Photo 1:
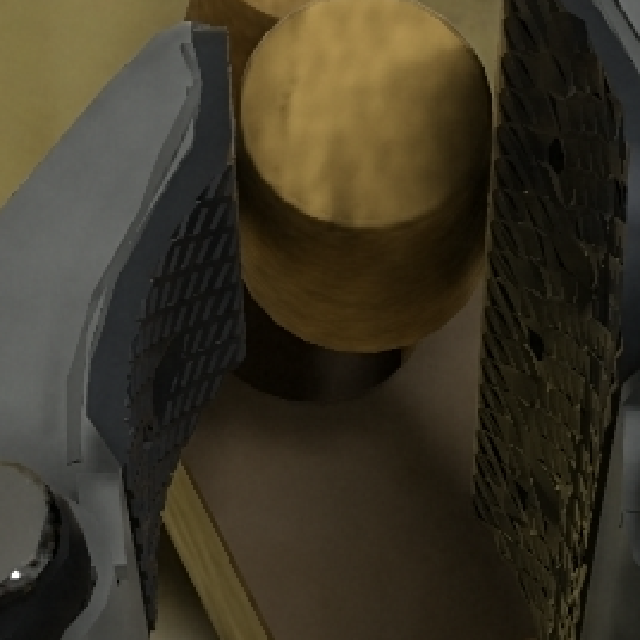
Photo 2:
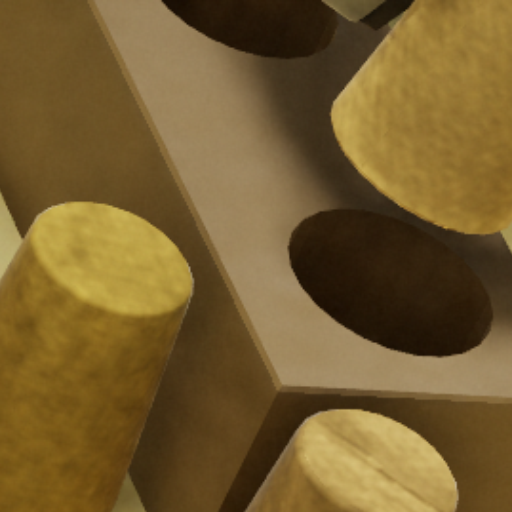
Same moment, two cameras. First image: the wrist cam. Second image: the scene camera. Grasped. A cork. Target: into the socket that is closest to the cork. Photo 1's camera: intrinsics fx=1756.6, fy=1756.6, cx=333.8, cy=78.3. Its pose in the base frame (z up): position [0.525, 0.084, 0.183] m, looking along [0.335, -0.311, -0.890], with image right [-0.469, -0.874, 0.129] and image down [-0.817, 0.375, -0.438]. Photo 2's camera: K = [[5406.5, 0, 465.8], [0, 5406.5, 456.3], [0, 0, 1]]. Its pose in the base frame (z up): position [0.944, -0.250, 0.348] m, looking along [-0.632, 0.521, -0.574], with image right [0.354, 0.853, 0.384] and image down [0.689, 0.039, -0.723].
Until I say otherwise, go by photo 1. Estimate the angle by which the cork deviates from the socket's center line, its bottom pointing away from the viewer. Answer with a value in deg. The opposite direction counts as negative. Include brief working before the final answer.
Bottom at (361, 224)
30 mm back along its center line: (364, 107)
If it were straight, that would be at (422, 69)
The difference has a component of 53.3 px toward the viewer
At about 12.67 px/mm, that's 53.3 / 12.67 = 4.2 mm
Its top leans asin(4.2 / 30) = 8° that way, so its bottom points away from the viewer
So: +8

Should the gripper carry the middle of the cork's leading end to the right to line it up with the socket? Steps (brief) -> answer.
Bottom at (361, 224), socket at (310, 278)
Gap along the axis ≈ 14.8 mm
Pushed straight in, it lands at (339, 282)
Its miss has a component of 28.5 px to the right
Scale that way ≈ 10.75 px/mm
Offset = 28.5 / 10.75 = 2.7 mm
So: No

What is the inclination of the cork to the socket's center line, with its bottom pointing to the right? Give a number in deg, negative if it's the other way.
+5
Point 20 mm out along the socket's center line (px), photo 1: (338, 197)
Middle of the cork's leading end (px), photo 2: (420, 166)
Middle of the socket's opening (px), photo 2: (391, 282)
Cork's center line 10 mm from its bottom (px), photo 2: (469, 94)
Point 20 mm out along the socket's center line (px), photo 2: (463, 139)
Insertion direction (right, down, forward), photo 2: [-0.38, 0.72, 0.57]
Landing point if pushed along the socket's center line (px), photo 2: (367, 271)
